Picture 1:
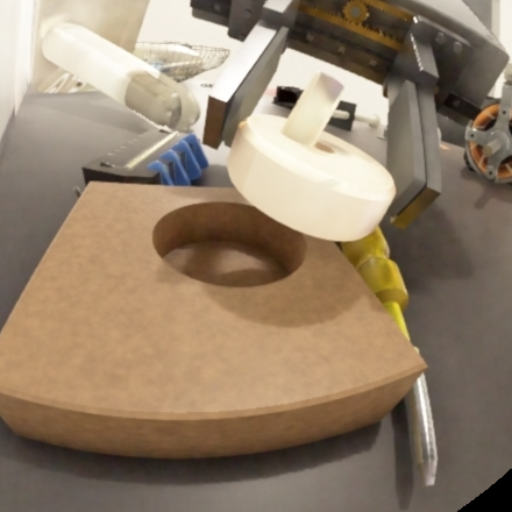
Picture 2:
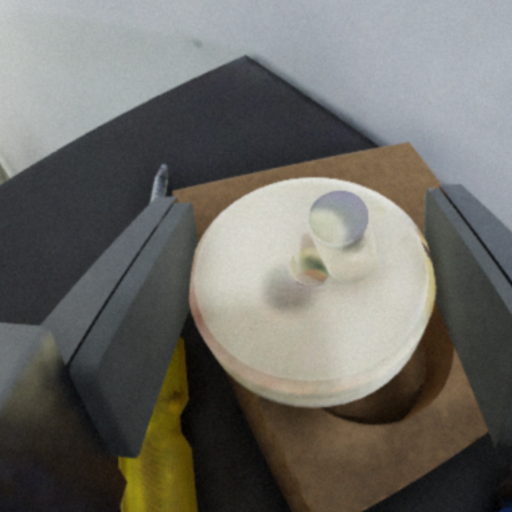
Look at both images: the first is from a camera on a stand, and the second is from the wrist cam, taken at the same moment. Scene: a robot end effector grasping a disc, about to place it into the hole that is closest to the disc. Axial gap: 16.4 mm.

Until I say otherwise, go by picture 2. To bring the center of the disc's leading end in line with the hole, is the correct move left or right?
right
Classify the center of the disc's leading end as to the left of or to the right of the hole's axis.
left
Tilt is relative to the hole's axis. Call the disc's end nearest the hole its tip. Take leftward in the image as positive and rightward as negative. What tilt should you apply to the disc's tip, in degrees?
14°
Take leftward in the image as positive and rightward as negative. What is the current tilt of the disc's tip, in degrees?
-14°
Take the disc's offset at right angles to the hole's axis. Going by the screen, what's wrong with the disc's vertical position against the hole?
It's low
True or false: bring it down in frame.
False
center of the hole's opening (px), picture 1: (230, 236)
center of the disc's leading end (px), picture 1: (302, 191)
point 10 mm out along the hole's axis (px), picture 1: (234, 203)
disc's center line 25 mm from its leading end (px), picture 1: (343, 96)
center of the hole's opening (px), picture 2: (369, 332)
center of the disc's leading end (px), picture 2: (313, 300)
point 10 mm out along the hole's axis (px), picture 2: (385, 313)
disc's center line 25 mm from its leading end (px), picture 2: (307, 216)
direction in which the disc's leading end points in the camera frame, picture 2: [0.00, 0.62, 0.78]
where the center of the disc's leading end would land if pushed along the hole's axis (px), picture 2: (296, 333)
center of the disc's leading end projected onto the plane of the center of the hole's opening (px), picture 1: (290, 246)
